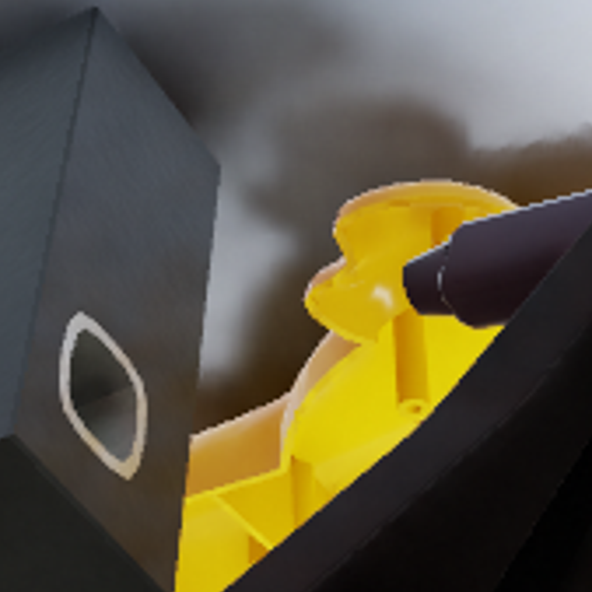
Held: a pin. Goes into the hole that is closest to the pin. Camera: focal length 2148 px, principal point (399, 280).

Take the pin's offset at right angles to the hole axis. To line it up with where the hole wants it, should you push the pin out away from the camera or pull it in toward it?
Push out

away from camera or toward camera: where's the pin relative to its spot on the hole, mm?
toward camera, 4 mm

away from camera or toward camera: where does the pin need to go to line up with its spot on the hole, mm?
away from camera, 4 mm

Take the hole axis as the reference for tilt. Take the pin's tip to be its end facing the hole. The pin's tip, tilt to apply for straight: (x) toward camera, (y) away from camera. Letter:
x

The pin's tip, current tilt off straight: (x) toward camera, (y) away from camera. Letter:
y

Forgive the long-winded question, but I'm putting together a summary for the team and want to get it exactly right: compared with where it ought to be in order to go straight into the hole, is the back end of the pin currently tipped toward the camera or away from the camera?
Toward

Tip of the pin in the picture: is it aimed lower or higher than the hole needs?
higher

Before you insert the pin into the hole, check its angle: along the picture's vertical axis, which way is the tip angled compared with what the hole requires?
Up

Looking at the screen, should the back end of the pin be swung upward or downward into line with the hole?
upward

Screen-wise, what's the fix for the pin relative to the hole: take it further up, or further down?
Take it further up on the screen.
